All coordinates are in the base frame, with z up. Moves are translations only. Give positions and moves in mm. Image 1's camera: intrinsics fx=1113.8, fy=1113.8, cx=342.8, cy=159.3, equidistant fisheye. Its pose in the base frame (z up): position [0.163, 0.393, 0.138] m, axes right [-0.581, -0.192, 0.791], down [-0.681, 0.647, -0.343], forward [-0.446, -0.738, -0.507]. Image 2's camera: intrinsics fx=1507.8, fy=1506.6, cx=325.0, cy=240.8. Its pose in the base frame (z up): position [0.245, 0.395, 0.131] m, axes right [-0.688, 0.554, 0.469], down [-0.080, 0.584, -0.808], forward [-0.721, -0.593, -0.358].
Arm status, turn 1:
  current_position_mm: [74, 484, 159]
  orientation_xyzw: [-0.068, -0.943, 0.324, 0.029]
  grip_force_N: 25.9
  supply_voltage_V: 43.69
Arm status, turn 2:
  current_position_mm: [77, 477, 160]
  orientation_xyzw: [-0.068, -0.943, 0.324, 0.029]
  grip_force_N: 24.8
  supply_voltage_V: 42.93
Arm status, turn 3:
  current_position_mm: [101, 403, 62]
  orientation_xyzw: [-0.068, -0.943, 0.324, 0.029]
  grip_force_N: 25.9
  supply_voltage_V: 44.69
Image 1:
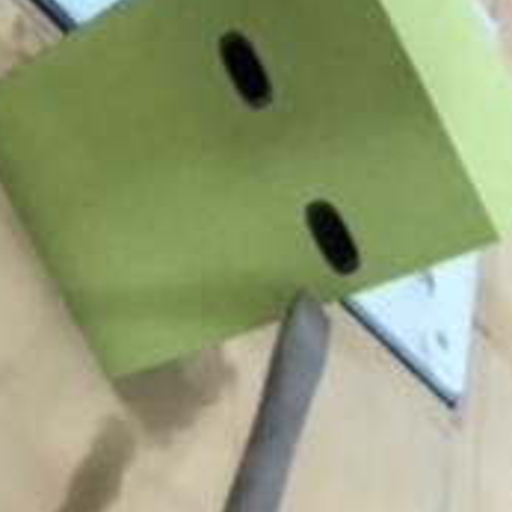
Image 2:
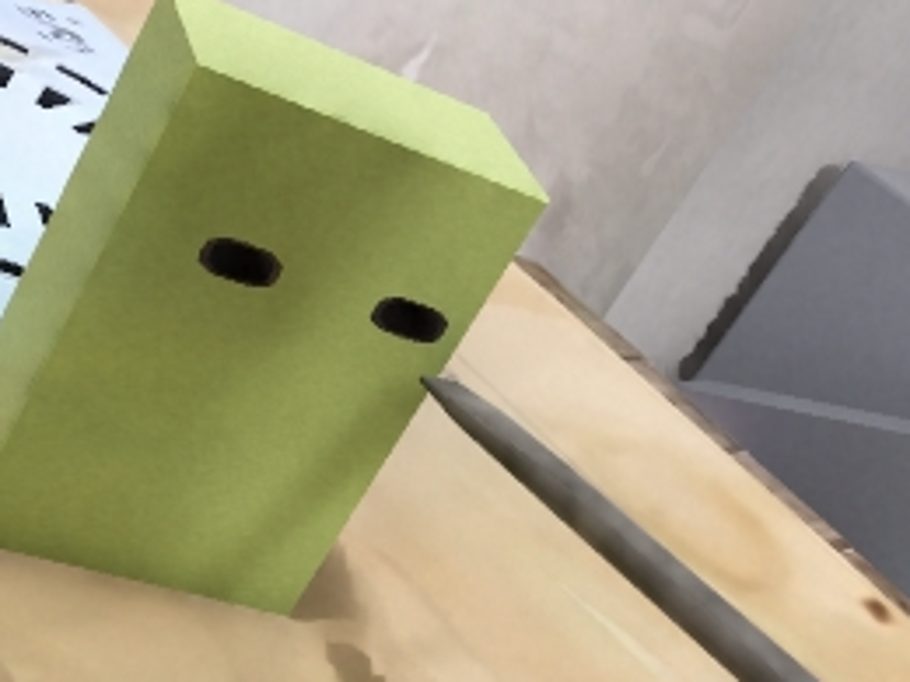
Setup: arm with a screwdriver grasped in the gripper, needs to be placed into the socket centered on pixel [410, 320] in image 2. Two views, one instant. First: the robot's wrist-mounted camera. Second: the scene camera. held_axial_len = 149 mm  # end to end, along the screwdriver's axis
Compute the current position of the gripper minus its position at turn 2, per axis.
[24, -74, -98]
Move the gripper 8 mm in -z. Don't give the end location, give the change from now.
[0, 0, -8]
